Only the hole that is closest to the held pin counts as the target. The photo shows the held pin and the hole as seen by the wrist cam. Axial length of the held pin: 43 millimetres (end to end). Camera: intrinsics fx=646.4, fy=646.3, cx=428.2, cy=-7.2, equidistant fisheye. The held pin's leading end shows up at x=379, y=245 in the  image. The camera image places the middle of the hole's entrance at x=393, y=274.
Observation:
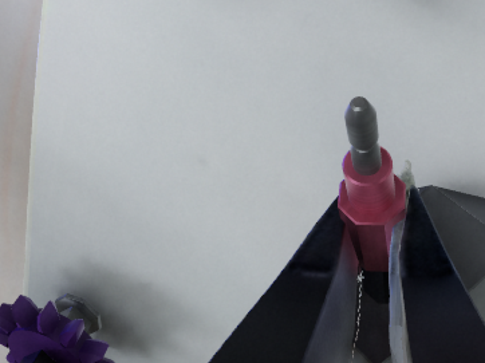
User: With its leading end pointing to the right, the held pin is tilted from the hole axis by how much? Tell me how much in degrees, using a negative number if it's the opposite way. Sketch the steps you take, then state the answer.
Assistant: Leading end at x=379, y=245
30 mm back along its center line: x=366, y=158
If it were straight, that would be at x=371, y=125
The difference has a component of 6.2 px to the left
At about 7.2 px/mm, that's 6.2 / 7.2 = 0.9 mm
Its rear end leans asin(0.9 / 30) = 2° that way, so its leading end points to the right
Final answer: 2

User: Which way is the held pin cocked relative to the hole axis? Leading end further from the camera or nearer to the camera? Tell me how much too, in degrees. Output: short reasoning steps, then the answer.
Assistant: If it were straight, the held pin would be seen about 35° from end-on
It's seen about 24° from end-on
Its rear end leans 35 - 24 = 11° nearer to the camera, so its leading end points further from the camera
Final answer: 11 degrees further

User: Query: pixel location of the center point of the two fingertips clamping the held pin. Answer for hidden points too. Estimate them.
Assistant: x=377, y=207

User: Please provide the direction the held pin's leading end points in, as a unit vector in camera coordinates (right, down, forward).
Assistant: [0.00, 0.72, 0.70]

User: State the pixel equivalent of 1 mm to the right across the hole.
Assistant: 5.6

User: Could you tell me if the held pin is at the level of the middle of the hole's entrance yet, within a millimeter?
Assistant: No

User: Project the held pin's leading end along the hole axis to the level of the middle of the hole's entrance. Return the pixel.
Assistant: x=380, y=264
